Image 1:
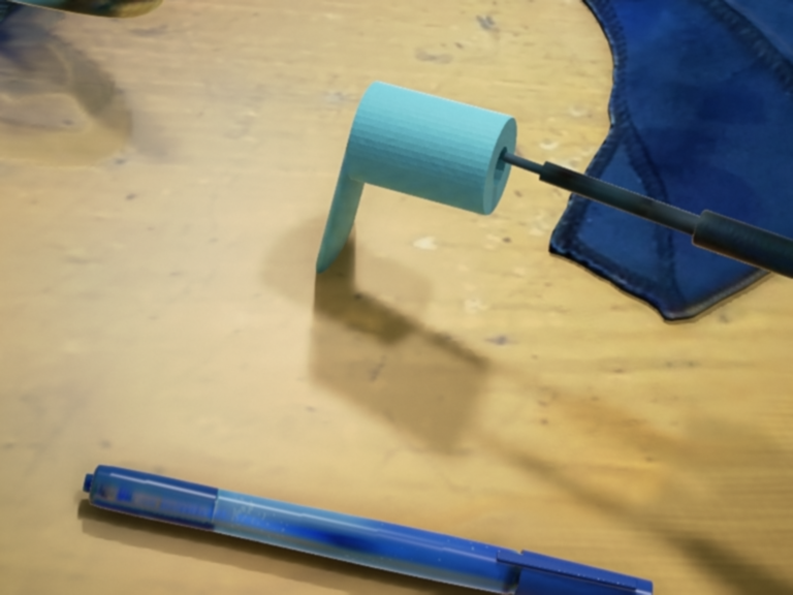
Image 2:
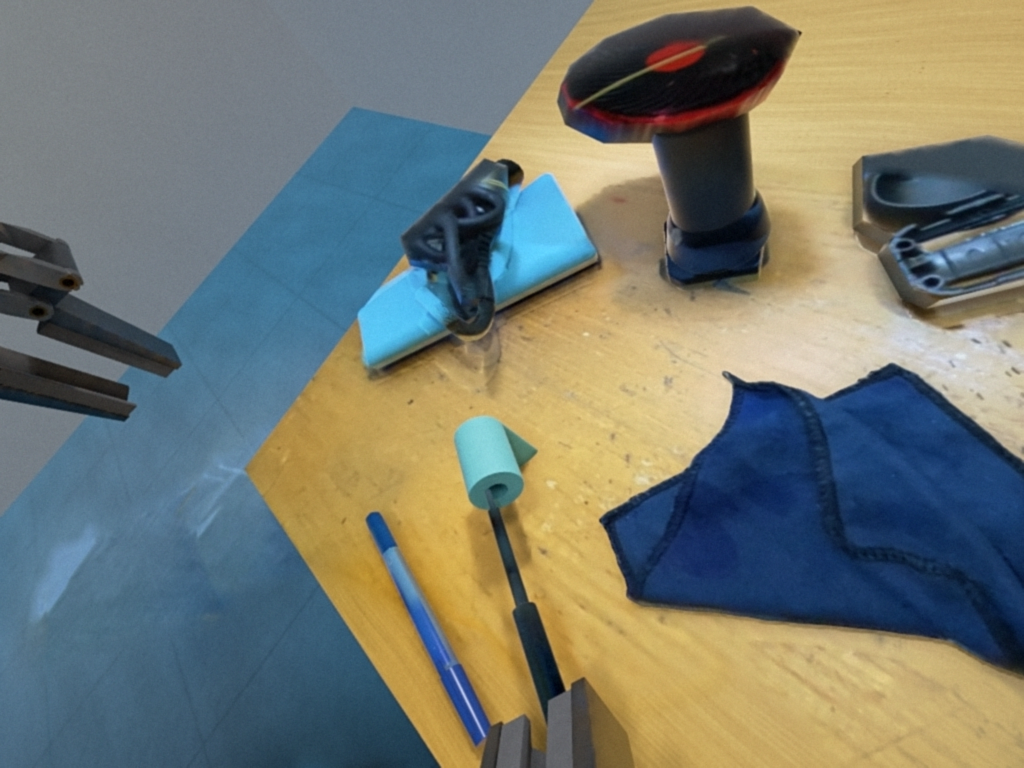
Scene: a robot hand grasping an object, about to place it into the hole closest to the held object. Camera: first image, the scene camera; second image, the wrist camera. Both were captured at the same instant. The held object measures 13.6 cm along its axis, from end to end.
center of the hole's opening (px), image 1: (500, 166)
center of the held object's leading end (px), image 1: (504, 157)
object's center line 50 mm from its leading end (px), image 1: (715, 230)
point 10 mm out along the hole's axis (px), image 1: (542, 177)
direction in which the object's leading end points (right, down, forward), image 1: [-0.92, -0.34, 0.19]
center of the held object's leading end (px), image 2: (487, 490)
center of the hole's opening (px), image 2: (496, 491)
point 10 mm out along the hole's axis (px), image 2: (503, 511)
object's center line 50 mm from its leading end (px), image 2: (529, 618)
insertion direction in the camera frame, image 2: [-0.27, -0.60, 0.75]
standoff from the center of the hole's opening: 2 mm
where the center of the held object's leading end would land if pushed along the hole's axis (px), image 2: (486, 488)
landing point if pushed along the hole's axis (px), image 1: (498, 155)
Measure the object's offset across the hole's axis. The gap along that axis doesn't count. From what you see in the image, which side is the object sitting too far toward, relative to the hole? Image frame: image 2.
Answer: The left
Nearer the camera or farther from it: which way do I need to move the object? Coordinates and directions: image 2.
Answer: Farther from it.
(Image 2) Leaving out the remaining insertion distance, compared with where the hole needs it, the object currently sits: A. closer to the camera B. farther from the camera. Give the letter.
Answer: A
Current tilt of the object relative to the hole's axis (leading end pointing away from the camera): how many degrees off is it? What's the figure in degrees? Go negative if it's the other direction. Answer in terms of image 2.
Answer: -5
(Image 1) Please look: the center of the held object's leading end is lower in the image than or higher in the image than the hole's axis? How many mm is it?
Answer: higher, 2 mm
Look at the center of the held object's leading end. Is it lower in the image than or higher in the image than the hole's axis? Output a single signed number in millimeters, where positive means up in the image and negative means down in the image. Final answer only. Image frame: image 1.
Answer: 2
